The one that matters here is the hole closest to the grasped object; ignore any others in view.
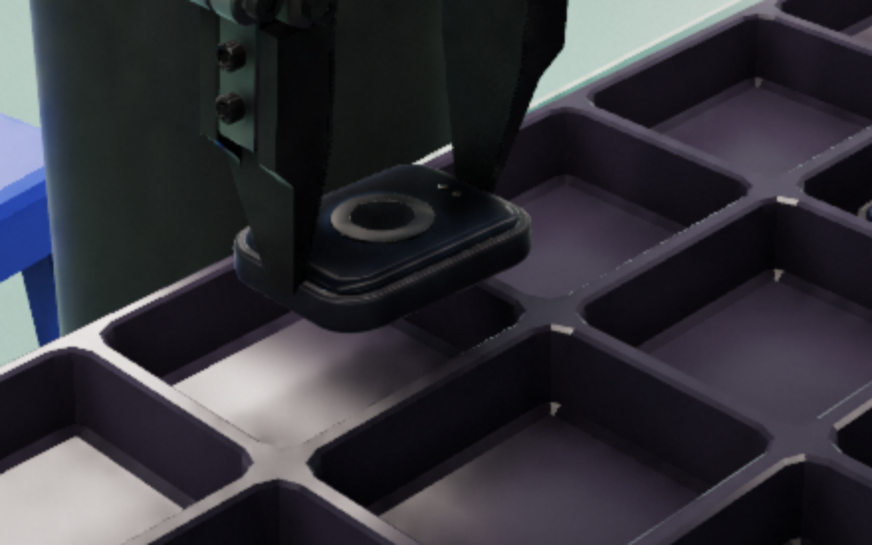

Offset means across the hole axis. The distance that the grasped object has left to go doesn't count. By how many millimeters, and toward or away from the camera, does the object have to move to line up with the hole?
3 mm away from the camera.

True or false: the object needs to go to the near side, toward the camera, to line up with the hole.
False

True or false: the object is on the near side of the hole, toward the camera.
True

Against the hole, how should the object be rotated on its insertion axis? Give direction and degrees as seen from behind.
Anticlockwise 3°

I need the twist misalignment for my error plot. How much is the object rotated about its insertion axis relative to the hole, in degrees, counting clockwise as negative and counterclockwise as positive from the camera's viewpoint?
-3°

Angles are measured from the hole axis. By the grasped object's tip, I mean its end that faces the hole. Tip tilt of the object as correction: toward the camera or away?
As correction, the tip should be tilted 2° away from the camera.

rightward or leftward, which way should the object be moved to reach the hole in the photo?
leftward
